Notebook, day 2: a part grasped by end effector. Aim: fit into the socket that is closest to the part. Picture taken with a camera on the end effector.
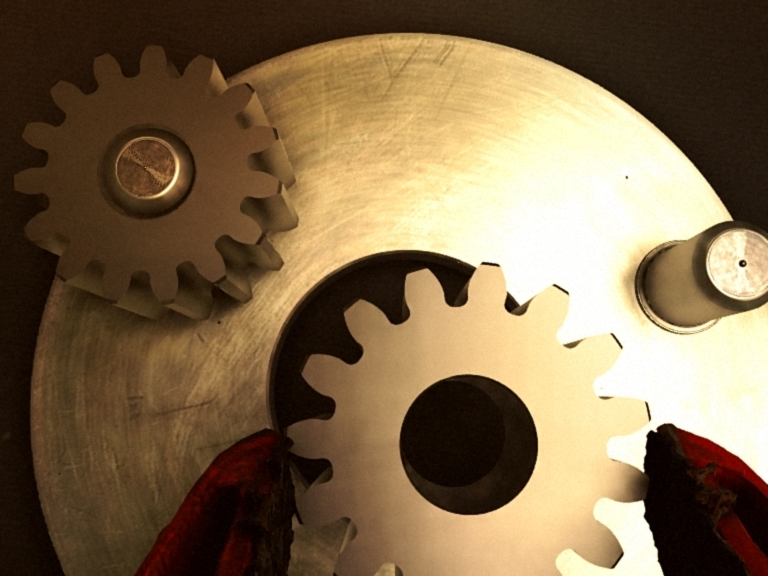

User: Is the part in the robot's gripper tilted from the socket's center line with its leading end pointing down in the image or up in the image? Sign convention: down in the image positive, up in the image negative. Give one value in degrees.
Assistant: -1

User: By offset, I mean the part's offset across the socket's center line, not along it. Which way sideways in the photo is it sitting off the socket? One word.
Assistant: right

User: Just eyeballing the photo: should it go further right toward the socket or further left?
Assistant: It should go further left.

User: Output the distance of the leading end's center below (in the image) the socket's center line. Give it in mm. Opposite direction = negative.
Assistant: 6.7

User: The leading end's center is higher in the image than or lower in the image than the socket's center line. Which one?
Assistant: lower

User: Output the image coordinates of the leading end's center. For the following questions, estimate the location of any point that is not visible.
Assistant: [452, 433]

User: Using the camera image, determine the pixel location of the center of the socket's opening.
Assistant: [408, 389]

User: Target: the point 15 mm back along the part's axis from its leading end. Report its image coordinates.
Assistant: [461, 439]

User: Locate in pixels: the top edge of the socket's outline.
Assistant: [407, 251]

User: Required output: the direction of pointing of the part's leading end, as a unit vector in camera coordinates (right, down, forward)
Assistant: [0.01, 0.13, 0.99]

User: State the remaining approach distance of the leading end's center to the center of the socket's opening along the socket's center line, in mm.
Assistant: Can't tell exactly when looking along the axis: roughly 18 to 34 mm. A look from the side would help.

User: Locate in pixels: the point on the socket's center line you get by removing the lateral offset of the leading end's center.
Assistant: [413, 386]

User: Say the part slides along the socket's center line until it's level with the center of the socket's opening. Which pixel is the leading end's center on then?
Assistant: [439, 427]

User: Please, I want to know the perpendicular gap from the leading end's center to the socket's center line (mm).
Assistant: 8.7 mm
